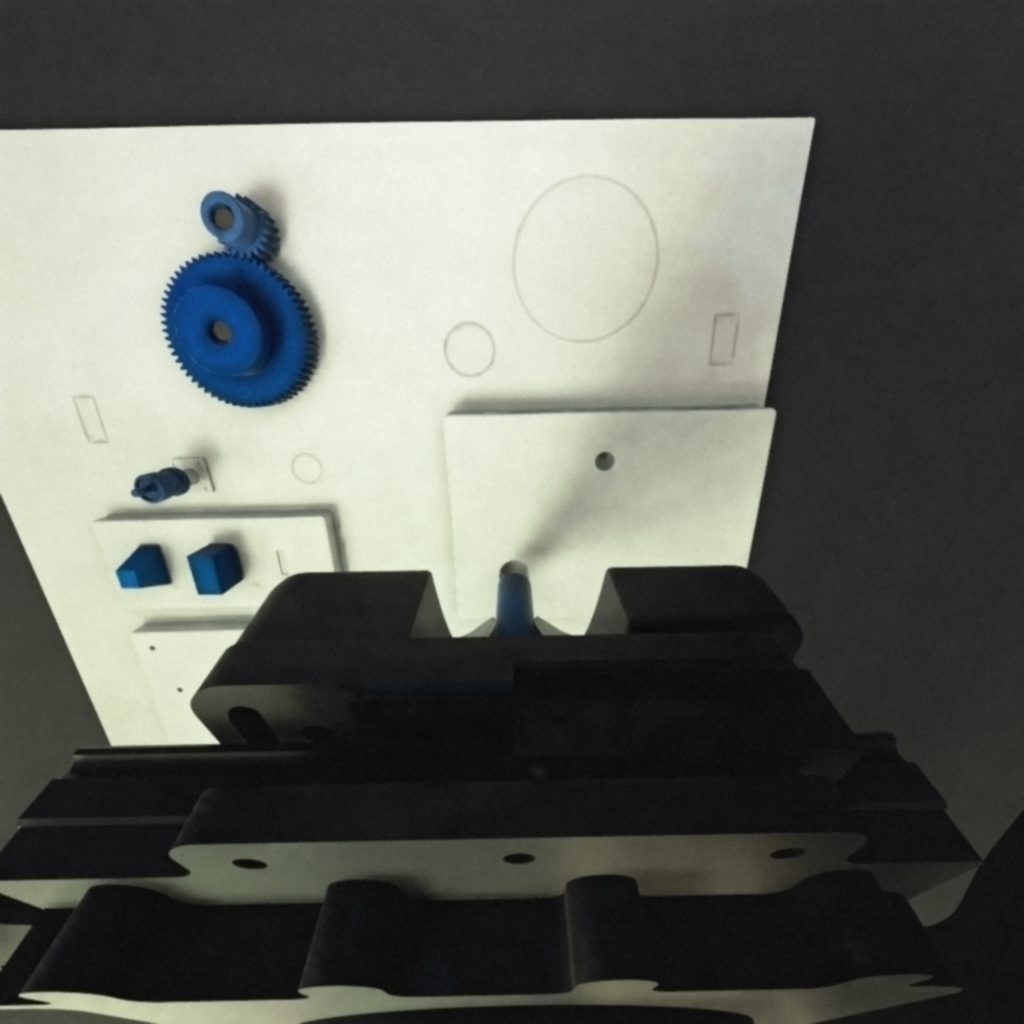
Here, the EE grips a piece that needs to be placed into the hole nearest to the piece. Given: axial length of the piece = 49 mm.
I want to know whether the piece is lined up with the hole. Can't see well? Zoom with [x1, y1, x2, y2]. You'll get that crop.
[430, 500, 570, 640]
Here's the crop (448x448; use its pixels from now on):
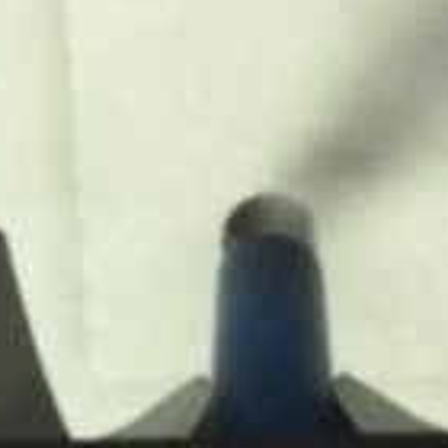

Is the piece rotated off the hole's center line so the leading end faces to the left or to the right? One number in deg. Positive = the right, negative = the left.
0

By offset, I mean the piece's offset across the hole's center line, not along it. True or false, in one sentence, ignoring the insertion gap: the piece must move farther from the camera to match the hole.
True, it must move farther from the camera.

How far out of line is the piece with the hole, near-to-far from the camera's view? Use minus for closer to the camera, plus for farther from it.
-1.9 mm

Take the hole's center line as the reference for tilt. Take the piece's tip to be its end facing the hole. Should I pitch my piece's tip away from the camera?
Yes.
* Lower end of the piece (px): [270, 278]
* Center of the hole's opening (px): [268, 241]
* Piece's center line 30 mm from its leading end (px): [272, 401]
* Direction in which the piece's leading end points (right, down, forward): [0.00, -0.34, 0.94]
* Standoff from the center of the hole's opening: 15.2 mm
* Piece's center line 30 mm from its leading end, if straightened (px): [273, 395]
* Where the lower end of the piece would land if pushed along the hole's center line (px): [269, 231]
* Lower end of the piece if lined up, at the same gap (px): [270, 289]
